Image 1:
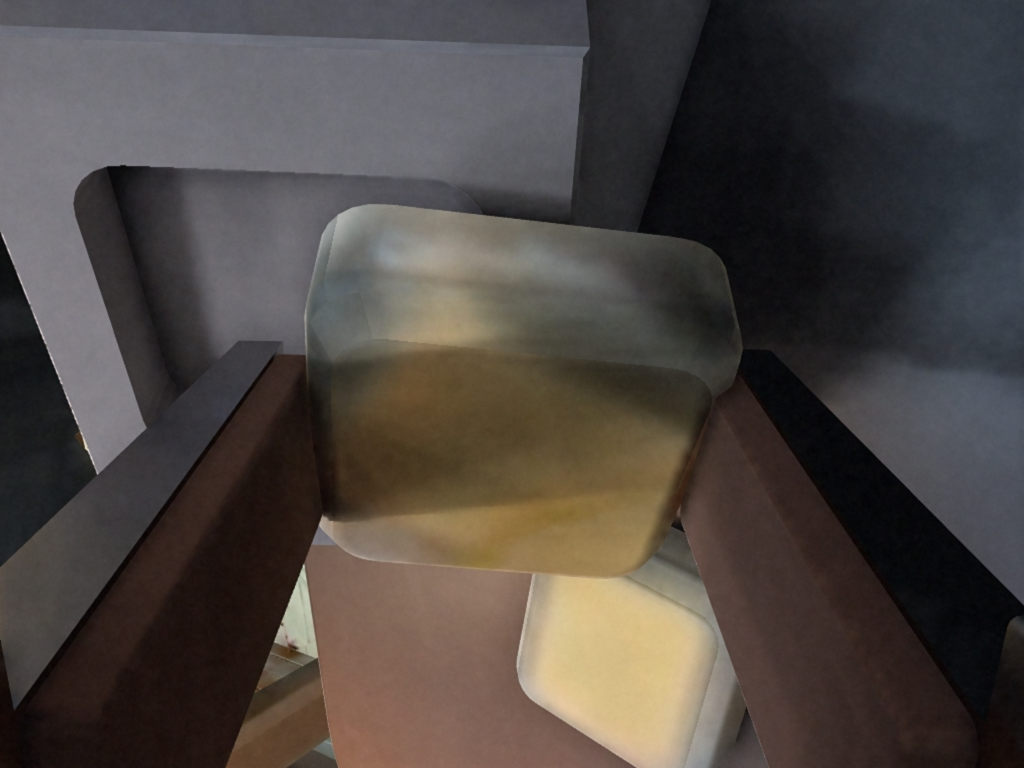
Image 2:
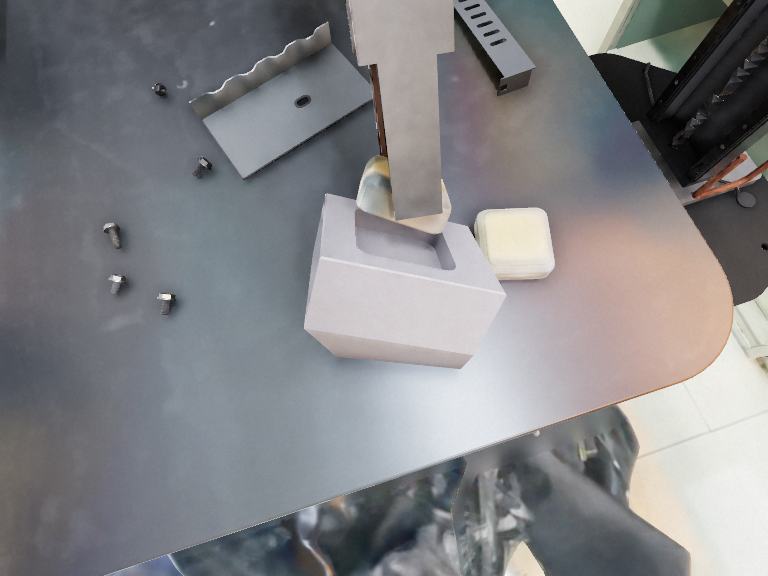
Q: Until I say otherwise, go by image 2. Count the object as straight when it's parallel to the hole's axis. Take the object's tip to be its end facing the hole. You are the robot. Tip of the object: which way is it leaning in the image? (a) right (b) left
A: b
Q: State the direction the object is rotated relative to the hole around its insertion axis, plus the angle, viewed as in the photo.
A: clockwise, 6°
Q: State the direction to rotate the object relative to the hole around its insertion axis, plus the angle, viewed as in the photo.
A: counterclockwise, 6°
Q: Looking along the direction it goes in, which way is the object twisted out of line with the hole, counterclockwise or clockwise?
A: It's twisted 6° clockwise out of line.
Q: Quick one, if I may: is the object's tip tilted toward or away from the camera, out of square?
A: Toward
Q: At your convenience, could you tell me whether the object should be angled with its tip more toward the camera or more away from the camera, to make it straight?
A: Away
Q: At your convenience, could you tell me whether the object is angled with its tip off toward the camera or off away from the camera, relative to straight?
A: Toward
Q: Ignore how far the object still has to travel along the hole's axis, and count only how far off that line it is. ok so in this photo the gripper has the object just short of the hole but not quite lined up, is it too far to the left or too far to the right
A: too far to the left
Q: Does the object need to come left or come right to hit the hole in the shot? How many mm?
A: Right, 5 mm
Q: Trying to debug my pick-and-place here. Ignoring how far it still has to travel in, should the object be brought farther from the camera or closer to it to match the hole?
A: Closer
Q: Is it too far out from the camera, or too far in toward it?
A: Too far out from the camera, 19 mm.
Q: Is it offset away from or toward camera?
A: Away
